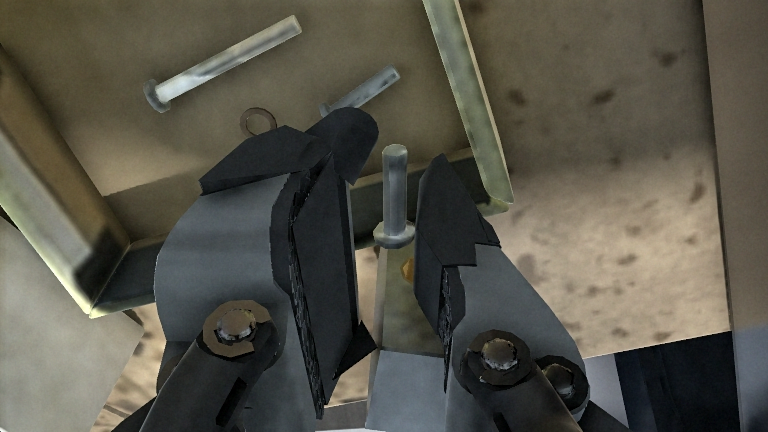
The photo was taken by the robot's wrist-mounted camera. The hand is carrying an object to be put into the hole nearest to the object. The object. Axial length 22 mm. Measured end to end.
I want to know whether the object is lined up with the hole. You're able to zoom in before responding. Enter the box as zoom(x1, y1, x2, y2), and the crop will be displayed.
zoom(290, 120, 500, 330)
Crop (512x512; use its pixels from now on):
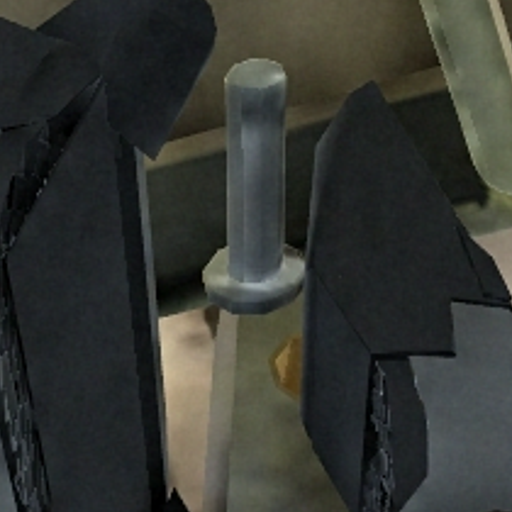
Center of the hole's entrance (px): x=338, y=369
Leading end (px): x=255, y=283
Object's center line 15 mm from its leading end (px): x=255, y=150
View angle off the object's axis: 49 degrees
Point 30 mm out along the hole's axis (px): x=401, y=100
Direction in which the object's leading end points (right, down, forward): [0.01, 0.78, 0.63]
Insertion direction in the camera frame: [-0.14, 0.83, 0.55]
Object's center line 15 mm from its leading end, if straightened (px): x=282, y=143
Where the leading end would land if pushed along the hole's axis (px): x=238, y=372
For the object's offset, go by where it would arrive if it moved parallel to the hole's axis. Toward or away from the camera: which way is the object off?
Toward the camera
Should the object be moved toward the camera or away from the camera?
away from the camera
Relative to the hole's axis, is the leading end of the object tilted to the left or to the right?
Right
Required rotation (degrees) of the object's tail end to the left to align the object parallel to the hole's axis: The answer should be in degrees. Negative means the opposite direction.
-8
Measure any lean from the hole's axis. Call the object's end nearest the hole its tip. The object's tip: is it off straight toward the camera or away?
Away, by 7°.
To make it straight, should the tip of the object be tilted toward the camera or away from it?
The tip should be tilted 7° toward the camera.
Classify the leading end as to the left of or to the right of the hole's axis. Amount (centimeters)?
Left, 0.93 cm
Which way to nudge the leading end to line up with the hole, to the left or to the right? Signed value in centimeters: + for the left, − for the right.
-0.93
